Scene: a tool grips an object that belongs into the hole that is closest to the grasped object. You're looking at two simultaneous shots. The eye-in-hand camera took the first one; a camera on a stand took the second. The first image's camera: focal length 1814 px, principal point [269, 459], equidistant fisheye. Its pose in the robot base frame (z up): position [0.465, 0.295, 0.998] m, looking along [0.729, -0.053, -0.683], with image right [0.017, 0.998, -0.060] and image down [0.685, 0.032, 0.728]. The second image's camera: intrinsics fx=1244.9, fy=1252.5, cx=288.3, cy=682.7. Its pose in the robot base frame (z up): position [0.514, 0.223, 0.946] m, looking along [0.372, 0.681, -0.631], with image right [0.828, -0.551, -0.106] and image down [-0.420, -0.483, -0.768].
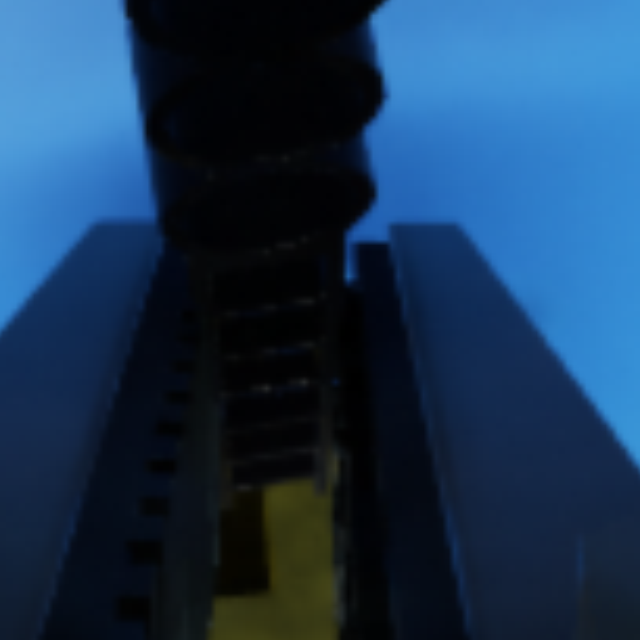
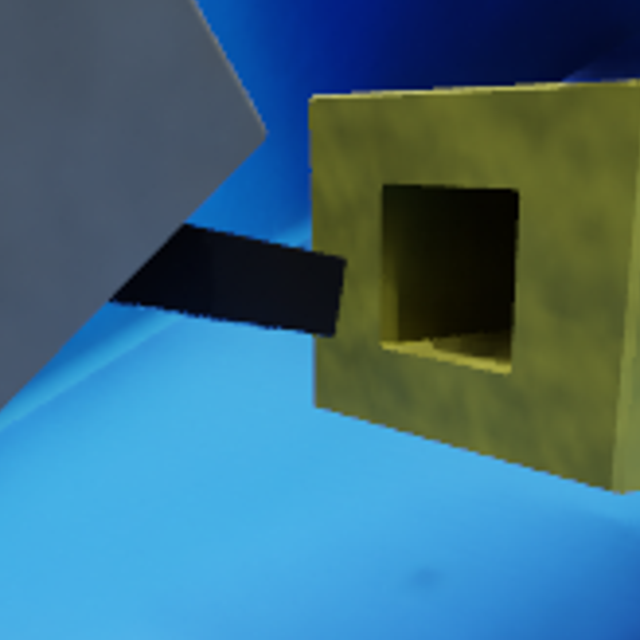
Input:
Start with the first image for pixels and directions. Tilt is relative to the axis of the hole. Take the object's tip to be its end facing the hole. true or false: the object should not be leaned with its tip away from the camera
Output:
true
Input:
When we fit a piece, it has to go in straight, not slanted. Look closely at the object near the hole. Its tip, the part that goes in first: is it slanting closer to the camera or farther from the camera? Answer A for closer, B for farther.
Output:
B
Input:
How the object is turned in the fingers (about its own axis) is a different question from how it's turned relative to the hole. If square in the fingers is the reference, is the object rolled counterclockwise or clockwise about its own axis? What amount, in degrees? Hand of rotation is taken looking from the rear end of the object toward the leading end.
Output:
10° counterclockwise
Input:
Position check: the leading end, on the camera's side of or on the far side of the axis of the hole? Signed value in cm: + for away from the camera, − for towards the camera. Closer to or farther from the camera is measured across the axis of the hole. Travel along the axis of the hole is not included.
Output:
0.14
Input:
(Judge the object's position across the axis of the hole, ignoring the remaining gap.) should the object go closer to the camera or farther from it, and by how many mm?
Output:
closer to the camera, 1.4 mm
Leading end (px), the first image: [269, 470]
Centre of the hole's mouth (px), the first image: [180, 538]
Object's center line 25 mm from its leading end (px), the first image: [264, 336]
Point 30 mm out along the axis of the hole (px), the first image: [143, 287]
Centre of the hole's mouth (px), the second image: [443, 275]
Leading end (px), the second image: [306, 295]
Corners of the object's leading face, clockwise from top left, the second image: [279, 254], [347, 257], [335, 338], [269, 329]
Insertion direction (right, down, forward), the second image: [0.83, -0.25, 0.50]
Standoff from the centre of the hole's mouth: 0.58 cm
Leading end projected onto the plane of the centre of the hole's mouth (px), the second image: [378, 287]
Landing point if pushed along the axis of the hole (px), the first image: [271, 512]
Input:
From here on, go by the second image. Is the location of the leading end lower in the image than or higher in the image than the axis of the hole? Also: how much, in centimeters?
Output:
0.03 cm lower
